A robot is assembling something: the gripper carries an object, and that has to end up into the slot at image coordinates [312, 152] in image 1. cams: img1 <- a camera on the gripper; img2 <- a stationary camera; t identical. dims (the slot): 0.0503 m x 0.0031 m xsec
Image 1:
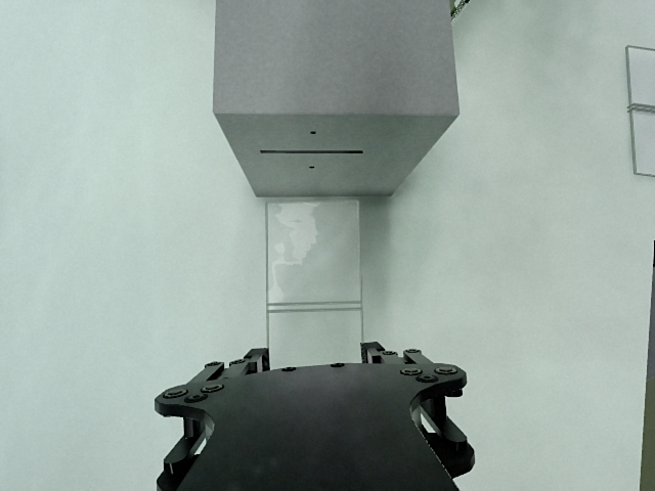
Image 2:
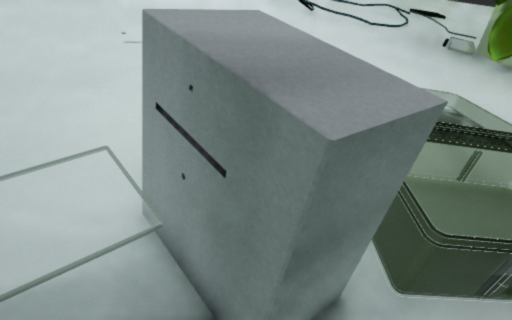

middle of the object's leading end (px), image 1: (312, 200)
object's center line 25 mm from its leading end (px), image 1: (313, 248)
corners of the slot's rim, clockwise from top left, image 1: (259, 150), (364, 150), (363, 153), (260, 153)
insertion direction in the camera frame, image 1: [-0.03, -0.99, 0.15]
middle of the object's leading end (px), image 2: (133, 181)
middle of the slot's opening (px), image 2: (186, 136)
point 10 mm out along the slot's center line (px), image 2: (161, 142)
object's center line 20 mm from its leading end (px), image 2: (73, 202)
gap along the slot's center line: 20 mm
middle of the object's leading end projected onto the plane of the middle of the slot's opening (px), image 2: (184, 166)
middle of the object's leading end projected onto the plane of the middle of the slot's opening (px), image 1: (312, 163)
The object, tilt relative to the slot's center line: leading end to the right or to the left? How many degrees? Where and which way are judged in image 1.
0 deg
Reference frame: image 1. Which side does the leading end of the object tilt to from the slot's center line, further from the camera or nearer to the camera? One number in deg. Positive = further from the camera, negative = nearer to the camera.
-5
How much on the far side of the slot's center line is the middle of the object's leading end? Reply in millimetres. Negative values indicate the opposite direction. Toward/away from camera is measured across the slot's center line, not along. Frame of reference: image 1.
+14
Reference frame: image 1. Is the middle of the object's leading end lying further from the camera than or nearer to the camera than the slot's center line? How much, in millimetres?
14 mm further
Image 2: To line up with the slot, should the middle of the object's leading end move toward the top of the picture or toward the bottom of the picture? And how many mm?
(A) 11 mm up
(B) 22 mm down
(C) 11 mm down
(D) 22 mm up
A
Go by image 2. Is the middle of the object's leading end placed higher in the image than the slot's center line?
no
